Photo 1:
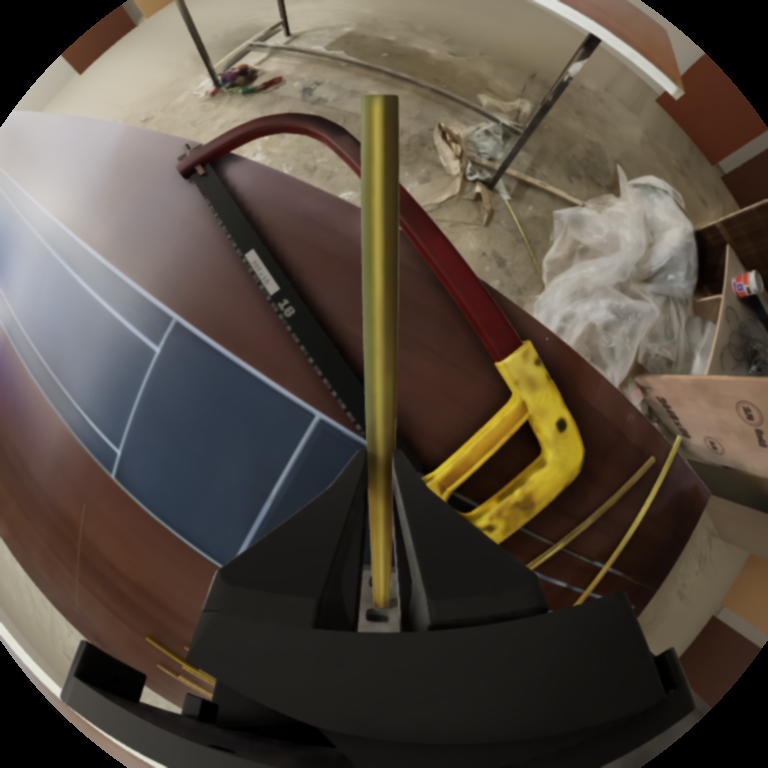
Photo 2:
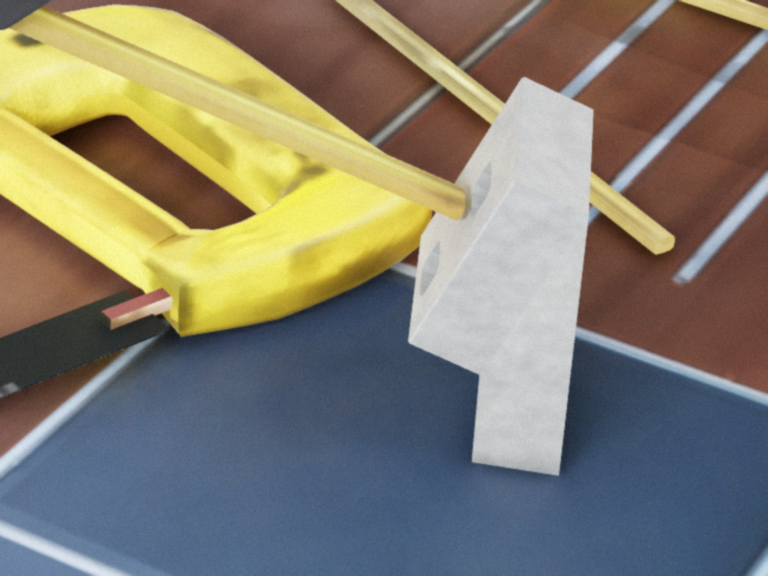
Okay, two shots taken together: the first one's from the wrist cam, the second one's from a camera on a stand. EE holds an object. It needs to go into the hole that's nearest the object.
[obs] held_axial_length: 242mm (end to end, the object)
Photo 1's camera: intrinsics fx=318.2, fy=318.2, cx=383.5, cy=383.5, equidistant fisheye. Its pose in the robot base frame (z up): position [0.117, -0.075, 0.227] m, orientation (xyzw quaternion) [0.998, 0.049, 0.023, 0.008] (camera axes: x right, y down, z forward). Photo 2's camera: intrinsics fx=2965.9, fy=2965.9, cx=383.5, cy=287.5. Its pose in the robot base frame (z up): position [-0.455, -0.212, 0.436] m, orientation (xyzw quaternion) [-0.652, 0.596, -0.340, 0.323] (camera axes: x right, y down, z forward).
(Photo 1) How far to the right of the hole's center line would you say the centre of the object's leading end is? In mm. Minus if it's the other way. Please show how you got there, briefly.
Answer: Leading end at (381, 604), hole at (378, 615)
Gap along the axis ≈ 2.1 mm
Pushed straight in, it lands at (380, 606)
Its miss has a component of 0.4 px right
Scale that way ≈ 1.58 px/mm
Offset = 0.4 / 1.58 = 0.3 mm
=> 0.3
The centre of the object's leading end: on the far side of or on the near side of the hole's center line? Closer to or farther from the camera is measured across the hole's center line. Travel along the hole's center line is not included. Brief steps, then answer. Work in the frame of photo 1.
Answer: Photo 1: leading end at (381, 604), hole at (378, 615)
Photo 2: leading end at (459, 204), hole at (481, 189)
Let g be the gap along the axis, d the offset away from photo 1's camera, and s the offset to the right in photo 1
s ≈ 0.2 mm
In photo 1 it looks 7.5 mm out along the axis: 0.42 g + 0.91 d = 7.5
In photo 2 it looks 3.2 mm out along the axis: 0.97 g + 0.15 d + 0.17 s = 3.2
Solving: g = 2.1 mm, d = 7.3 mm
=> Far side
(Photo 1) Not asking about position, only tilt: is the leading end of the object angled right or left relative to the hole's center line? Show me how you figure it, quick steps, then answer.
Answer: Leading end at (381, 604)
50 mm back along its center line: (380, 567)
If it were straight, that would be at (391, 565)
The difference has a component of 9.3 px left
At about 1.92 px/mm, that's 9.3 / 1.92 = 4.8 mm
Its back end leans asin(4.8 / 50) = 6° that way, so its leading end points right
=> Right
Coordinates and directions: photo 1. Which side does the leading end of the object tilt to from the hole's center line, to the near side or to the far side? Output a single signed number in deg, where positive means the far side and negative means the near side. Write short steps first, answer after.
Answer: If it were straight, the object would be seen about 27° from end-on
It's seen about 24° from end-on
Its back end leans 27 - 24 = 3° to the near side, so its leading end points to the far side
=> 3
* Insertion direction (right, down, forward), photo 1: [-0.11, 0.91, 0.41]
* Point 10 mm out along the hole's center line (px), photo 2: (443, 171)
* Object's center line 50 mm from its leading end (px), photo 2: (271, 123)
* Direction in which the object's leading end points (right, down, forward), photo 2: [0.88, 0.37, 0.31]
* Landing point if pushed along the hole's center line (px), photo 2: (467, 207)
